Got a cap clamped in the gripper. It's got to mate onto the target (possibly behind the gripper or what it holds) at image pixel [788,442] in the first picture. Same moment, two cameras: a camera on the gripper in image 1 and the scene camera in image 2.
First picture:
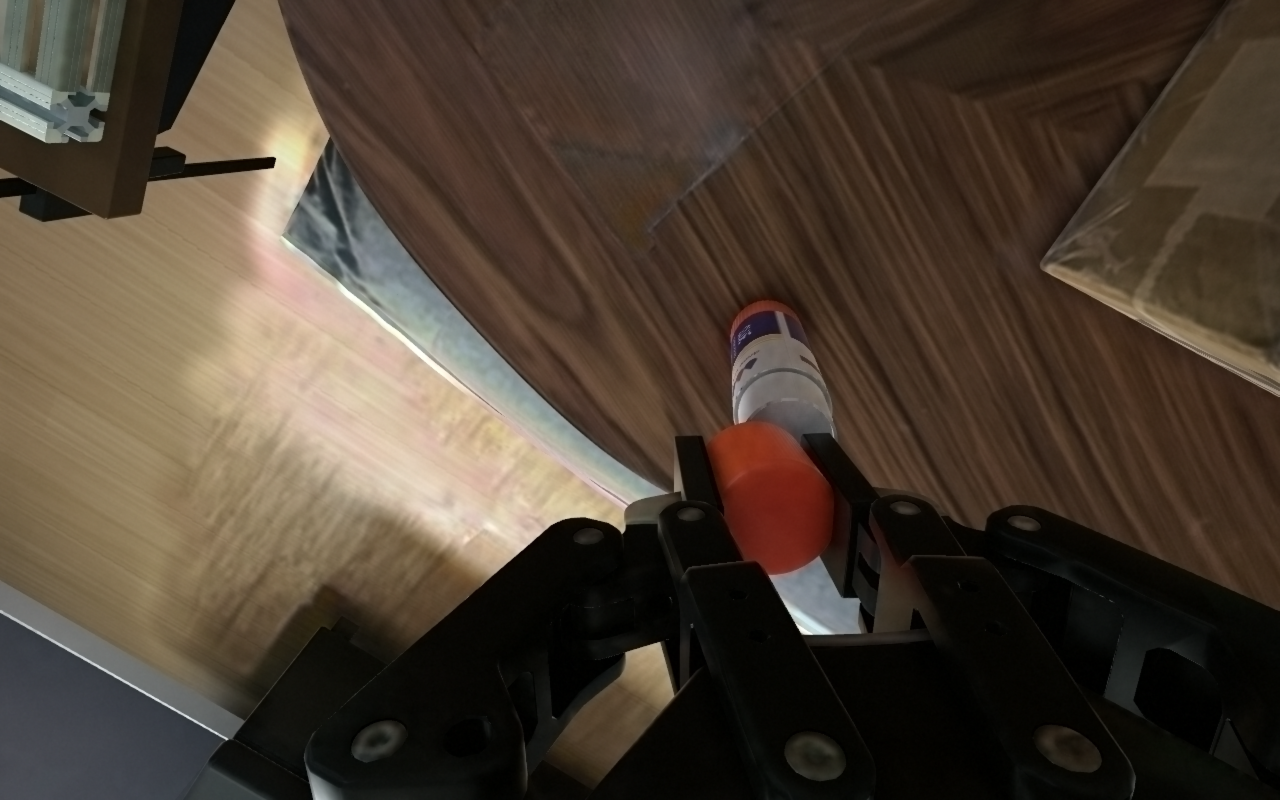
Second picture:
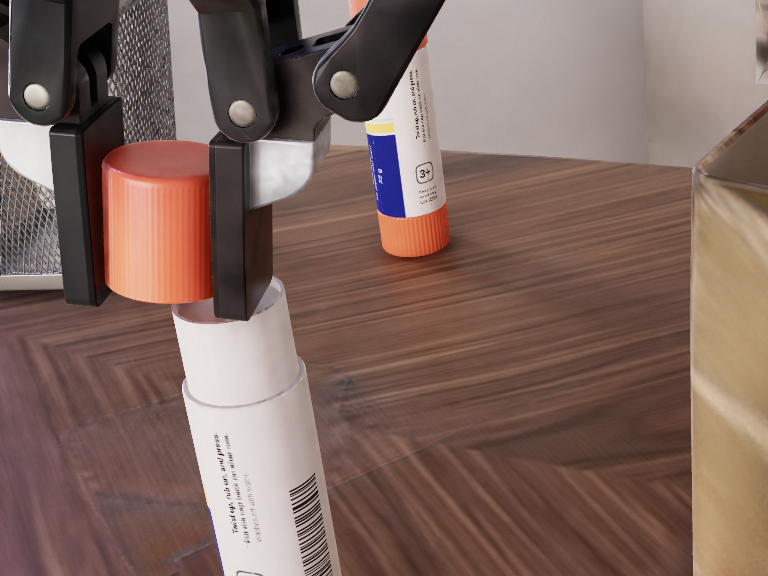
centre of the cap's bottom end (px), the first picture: (751, 473)
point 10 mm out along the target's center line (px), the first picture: (792, 460)
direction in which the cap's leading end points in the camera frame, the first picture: [-0.05, -0.28, 0.96]
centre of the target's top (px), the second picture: (227, 297)
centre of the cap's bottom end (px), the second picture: (171, 277)
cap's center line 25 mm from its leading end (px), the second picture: (170, 160)
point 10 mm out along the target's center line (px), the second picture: (219, 253)
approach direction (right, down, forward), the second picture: [0.13, 0.89, 0.44]
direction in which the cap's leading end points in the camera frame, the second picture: [-0.05, 0.92, 0.39]
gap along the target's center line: 7.5 mm
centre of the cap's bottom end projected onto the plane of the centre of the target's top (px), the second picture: (178, 310)
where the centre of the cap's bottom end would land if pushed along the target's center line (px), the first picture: (749, 460)
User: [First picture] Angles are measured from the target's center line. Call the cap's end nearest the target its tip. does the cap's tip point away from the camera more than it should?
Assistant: yes
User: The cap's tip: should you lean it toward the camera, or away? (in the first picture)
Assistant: toward
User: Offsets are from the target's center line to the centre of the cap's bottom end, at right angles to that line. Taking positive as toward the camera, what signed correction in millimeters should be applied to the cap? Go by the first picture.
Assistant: +3.5 mm
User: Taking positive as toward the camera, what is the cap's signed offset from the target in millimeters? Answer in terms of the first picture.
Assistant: -3.5 mm
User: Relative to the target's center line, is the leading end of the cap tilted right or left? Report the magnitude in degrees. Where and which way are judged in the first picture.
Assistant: left, 10°
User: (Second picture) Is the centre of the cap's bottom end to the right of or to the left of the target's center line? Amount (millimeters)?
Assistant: left, 10.5 mm
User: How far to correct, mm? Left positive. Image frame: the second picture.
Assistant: -10.5 mm
